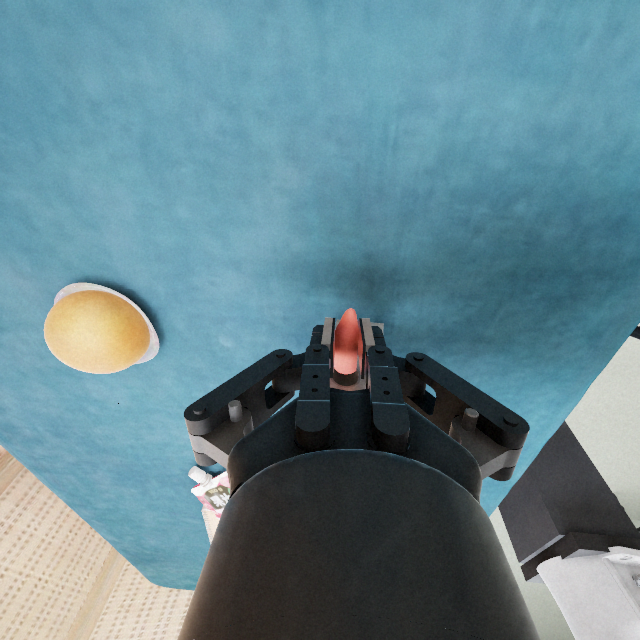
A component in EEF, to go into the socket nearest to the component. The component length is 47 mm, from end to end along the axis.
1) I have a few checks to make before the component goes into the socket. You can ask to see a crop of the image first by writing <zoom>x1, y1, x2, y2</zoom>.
<zoom>290, 310, 400, 420</zoom>
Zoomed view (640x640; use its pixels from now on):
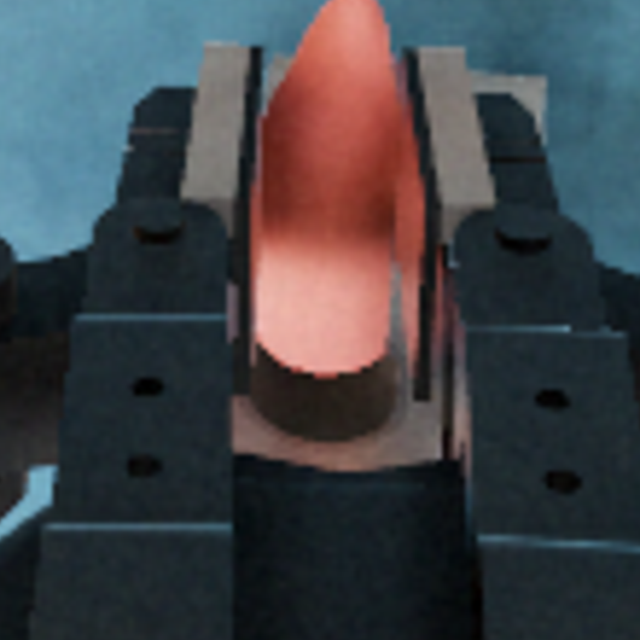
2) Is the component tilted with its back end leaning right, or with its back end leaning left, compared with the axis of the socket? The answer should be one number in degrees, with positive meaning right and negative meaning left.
1
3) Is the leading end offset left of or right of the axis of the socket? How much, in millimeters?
0 mm
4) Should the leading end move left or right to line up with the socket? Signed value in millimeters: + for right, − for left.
0
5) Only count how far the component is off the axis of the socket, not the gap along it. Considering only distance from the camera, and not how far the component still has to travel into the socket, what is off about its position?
It is too far from the camera
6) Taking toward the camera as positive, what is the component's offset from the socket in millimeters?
-2 mm
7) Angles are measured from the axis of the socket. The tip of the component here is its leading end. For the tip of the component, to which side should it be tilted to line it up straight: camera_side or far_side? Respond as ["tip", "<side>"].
["tip", "far_side"]
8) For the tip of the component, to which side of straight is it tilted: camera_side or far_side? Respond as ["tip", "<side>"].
["tip", "camera_side"]
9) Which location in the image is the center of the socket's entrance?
(322, 382)
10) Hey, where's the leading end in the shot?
(323, 327)
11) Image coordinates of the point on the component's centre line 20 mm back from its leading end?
(331, 192)
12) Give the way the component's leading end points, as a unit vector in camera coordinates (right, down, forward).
[0.00, 0.83, 0.55]
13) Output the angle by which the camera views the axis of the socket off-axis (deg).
43
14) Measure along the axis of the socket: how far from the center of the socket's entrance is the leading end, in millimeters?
7 mm
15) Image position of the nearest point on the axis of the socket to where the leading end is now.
(323, 340)
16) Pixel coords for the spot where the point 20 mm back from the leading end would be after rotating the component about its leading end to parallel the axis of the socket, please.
(327, 198)
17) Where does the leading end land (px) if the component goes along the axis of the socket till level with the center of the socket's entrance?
(322, 369)
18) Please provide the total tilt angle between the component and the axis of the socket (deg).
3
